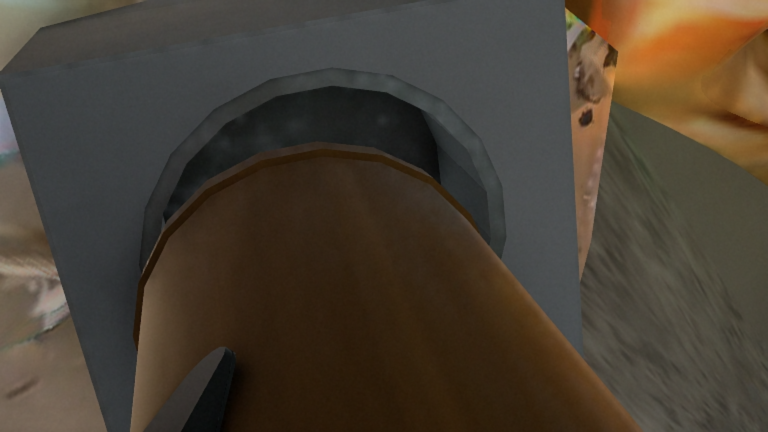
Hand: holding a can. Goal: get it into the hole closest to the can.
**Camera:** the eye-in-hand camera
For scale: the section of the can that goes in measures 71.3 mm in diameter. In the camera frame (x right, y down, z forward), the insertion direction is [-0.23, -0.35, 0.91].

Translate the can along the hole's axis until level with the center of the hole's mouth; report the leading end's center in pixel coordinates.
[307, 278]
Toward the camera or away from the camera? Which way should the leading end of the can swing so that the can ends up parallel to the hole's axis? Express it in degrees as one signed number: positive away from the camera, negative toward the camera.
0
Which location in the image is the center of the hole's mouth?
[331, 250]
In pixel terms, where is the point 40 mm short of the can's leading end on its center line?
[350, 415]
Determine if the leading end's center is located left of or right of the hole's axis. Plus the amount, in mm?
left, 7.0 mm
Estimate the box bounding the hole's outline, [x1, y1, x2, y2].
[159, 87, 490, 393]
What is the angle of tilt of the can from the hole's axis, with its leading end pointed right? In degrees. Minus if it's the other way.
+1
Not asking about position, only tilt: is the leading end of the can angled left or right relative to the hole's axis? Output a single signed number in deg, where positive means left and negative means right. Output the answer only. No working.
-1
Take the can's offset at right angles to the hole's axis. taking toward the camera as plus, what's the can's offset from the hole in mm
-3.9 mm
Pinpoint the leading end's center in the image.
[316, 304]
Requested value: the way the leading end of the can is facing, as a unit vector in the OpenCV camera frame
[-0.21, -0.36, 0.91]
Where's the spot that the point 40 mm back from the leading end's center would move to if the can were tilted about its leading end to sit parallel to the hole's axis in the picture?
[354, 413]
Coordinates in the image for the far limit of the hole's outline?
[382, 383]
